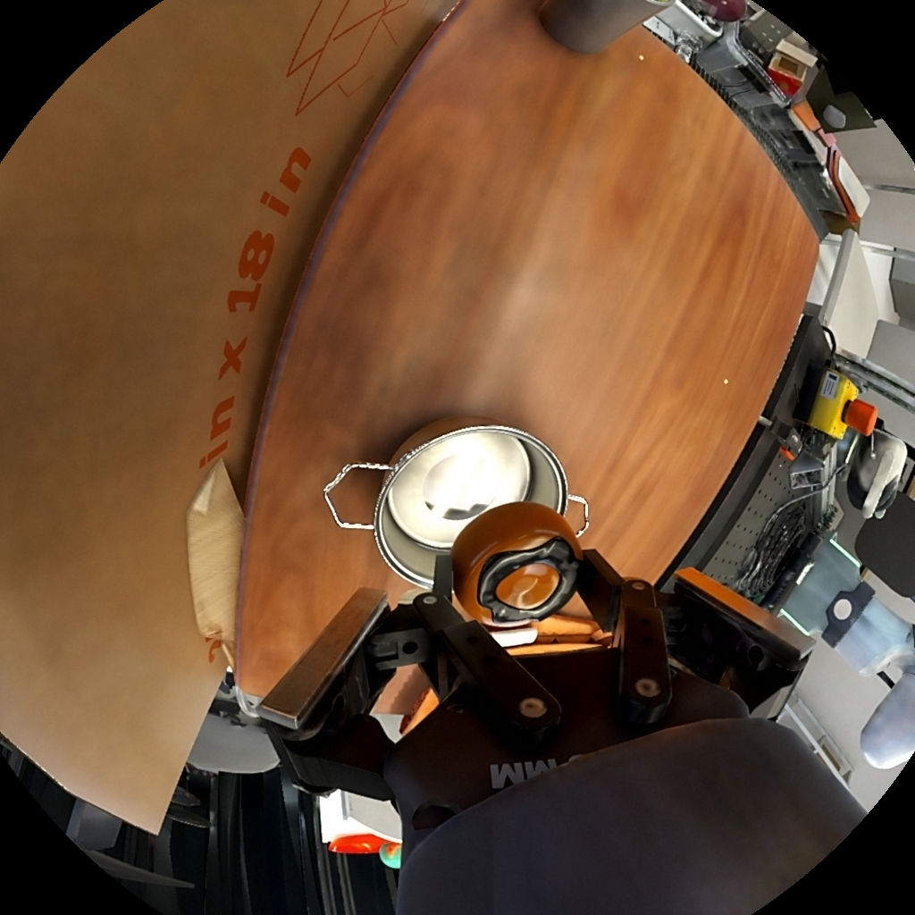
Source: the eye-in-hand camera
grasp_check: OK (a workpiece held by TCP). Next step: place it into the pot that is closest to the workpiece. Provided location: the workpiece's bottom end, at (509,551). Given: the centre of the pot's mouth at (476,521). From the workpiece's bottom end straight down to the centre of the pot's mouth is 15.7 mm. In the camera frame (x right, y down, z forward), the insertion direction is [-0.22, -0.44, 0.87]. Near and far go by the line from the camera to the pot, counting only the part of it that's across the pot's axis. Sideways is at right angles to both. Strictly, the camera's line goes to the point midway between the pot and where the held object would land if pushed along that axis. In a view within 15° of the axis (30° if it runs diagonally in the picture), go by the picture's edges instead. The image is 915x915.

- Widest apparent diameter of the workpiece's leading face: 121 px
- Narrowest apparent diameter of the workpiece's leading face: 88 px
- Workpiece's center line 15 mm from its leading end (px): (518,571)
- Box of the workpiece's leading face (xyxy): [449, 499, 564, 594]
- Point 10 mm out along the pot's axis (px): (482,533)
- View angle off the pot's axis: 40°
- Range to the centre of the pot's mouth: 18.3 cm
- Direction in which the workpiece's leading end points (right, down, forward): [-0.18, -0.40, 0.90]
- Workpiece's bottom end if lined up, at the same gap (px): (485,541)
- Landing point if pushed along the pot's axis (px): (498,531)
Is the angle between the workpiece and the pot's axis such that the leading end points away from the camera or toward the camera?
Away
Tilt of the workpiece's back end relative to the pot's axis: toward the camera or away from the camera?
Toward
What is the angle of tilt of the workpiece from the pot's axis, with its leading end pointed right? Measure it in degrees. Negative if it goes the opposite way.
1
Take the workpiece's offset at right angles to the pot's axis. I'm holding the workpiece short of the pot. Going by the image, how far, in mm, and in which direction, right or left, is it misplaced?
7.7 mm, right
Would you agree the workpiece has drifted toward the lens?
No
